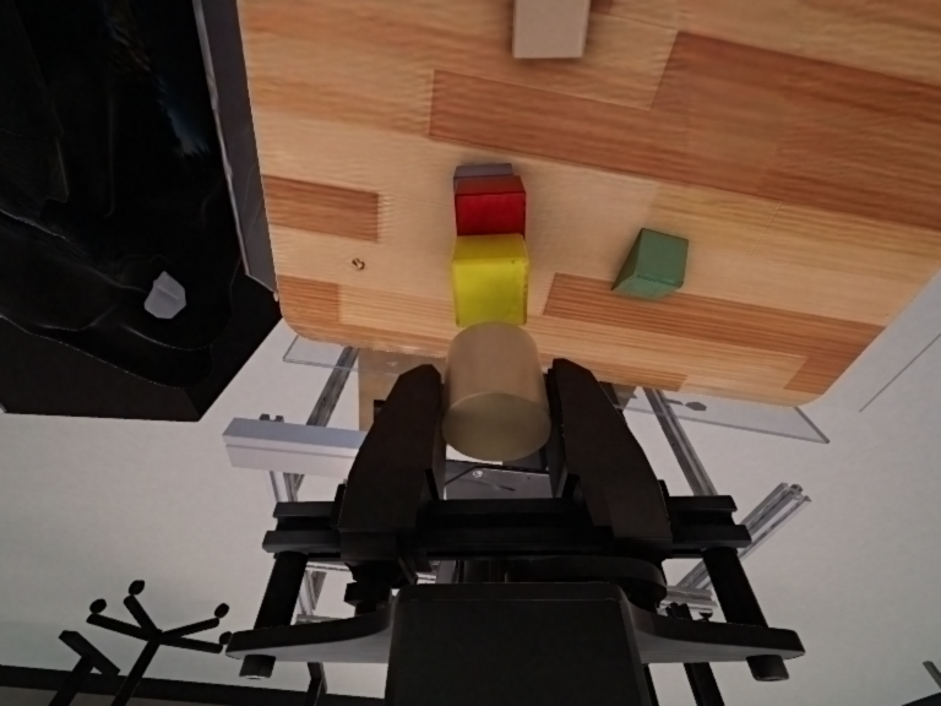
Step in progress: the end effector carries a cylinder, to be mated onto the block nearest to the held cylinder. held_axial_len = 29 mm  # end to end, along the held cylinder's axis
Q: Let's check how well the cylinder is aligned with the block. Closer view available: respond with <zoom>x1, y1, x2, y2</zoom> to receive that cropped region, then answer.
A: <zoom>380, 210, 650, 480</zoom>
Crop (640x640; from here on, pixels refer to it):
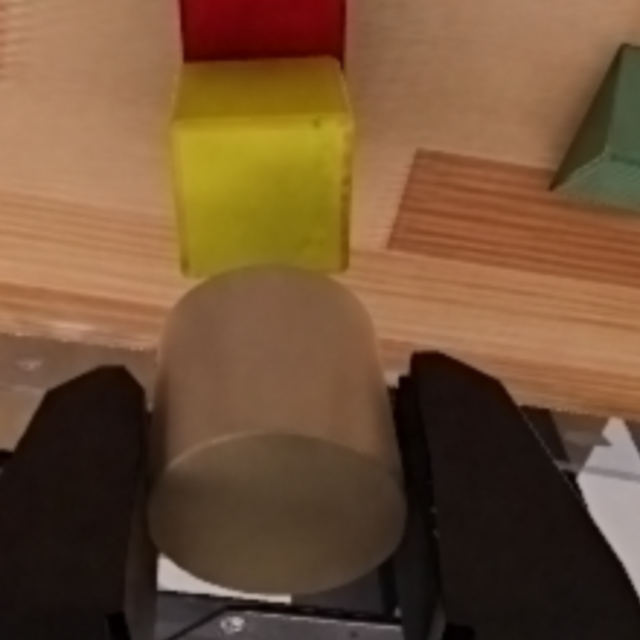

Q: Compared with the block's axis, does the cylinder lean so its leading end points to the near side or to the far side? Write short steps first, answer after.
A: Leading end at (267, 349)
20 mm back along its center line: (272, 461)
If it were straight, that would be at (269, 452)
The difference has a component of 9.6 px to the far side
At about 6.26 px/mm, that's 9.6 / 6.26 = 1.5 mm
Its back end leans asin(1.5 / 20) = 4° that way, so its leading end points to the near side
Final answer: Near side

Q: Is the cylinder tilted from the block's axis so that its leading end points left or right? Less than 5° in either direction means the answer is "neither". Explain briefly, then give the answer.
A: Leading end at (267, 349)
20 mm back along its center line: (272, 461)
If it were straight, that would be at (269, 452)
The difference has a component of 3.6 px right
At about 8.6 px/mm, that's 3.6 / 8.6 = 0.4 mm
Its back end leans asin(0.4 / 20) = 1° that way, so its leading end points left
Final answer: neither

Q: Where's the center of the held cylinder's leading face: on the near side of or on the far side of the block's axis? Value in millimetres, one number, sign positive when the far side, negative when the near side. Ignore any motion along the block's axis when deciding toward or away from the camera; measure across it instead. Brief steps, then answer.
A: Leading end at (267, 349), block at (261, 205)
Gap along the axis ≈ 36.1 mm
Pushed straight on, it lands at (264, 218)
Its miss has a component of 13.6 px to the far side
Scale that way ≈ 5.41 px/mm
Offset = 13.6 / 5.41 = 2.5 mm
Final answer: 2.5

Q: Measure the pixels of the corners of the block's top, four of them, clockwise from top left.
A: (165, 126), (351, 117), (348, 276), (181, 283)

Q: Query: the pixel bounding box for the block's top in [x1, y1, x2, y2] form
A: [165, 117, 351, 283]

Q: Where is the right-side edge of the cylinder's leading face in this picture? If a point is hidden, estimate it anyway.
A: (377, 346)

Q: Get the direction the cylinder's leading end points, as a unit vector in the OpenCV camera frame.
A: [0.01, -0.65, 0.76]

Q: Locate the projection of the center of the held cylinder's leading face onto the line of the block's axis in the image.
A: (263, 334)
